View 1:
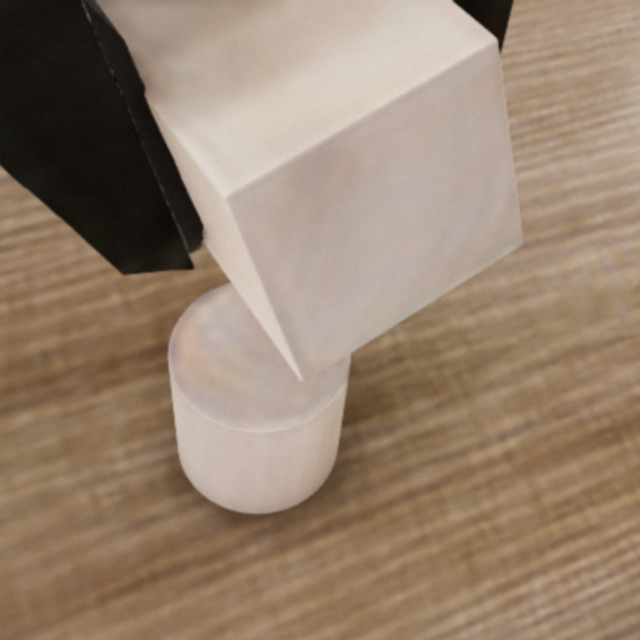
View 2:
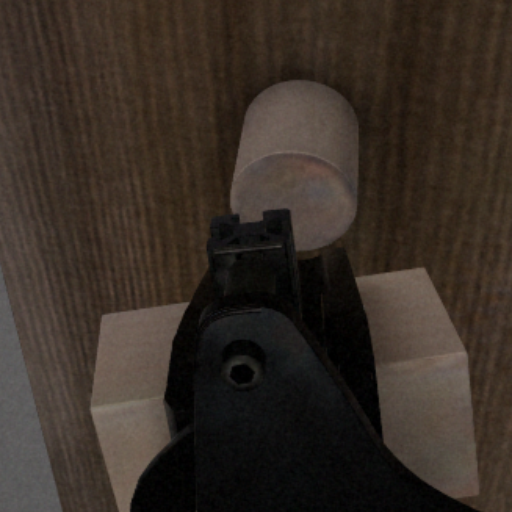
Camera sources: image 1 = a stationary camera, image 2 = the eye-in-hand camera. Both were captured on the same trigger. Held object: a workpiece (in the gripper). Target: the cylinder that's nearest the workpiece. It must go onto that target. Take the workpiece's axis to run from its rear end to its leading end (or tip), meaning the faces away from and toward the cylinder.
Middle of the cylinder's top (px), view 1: (260, 350)
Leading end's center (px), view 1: (289, 162)
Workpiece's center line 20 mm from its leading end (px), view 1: (246, 36)
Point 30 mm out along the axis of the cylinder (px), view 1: (263, 230)
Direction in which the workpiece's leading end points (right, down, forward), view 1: [0.17, 0.59, 0.79]
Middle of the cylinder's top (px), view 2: (293, 204)
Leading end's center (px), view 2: (275, 355)
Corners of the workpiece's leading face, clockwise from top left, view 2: (101, 313), (429, 265), (438, 395), (130, 441)
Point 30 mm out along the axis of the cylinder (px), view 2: (283, 297)
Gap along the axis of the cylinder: 42.8 mm
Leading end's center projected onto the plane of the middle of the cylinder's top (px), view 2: (290, 215)
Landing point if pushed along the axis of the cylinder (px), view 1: (280, 346)

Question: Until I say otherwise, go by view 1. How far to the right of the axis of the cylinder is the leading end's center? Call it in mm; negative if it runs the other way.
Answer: +3.1

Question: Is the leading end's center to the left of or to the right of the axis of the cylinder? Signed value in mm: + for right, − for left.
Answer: +3.1

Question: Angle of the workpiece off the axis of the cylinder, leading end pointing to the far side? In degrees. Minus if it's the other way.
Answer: -3

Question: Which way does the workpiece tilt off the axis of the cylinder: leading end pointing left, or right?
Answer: Right

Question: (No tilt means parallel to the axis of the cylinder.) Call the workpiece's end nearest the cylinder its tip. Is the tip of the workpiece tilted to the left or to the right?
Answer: The tip is tilted to the right.

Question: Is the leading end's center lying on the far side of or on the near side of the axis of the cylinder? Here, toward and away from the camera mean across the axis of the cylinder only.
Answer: Far side

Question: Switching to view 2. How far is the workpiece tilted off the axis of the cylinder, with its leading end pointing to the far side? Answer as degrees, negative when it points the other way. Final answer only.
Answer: +14

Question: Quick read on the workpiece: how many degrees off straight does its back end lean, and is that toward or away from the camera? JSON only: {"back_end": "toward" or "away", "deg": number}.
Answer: {"back_end": "toward", "deg": 14}

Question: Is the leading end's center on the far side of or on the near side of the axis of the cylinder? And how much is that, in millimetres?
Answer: Far side, 3.2 mm

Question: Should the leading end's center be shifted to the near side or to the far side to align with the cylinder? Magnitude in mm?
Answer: Near side, 3.2 mm
